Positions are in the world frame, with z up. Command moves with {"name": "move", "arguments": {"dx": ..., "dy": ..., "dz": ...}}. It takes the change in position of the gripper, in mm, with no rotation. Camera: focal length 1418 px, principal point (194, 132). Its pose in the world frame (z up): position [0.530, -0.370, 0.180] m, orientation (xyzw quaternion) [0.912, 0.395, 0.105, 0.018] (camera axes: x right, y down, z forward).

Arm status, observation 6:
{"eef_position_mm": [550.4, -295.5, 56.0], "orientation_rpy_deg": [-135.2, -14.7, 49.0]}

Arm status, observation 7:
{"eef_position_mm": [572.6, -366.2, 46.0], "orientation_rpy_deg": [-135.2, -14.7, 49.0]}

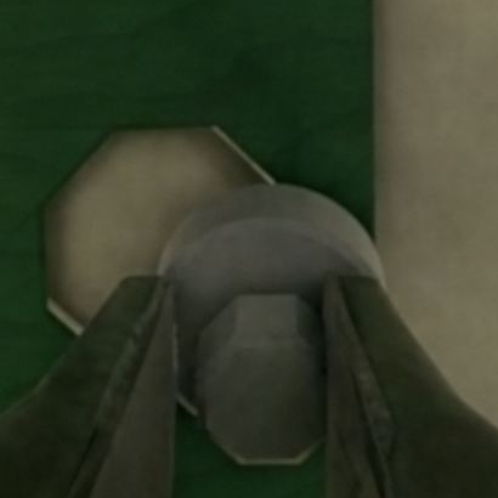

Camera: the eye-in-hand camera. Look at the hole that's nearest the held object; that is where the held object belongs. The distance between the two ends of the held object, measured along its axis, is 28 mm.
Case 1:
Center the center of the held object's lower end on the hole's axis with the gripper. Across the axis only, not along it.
{"name": "move", "arguments": {"dx": -9.5, "dy": -5.6, "dz": 0.0}}

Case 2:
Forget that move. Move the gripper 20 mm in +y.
{"name": "move", "arguments": {"dx": 0.0, "dy": 20.0, "dz": 0.0}}

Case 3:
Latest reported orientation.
[-135.2, -14.7, 49.0]

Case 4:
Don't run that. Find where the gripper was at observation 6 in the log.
[550.4, -295.5, 56.0]
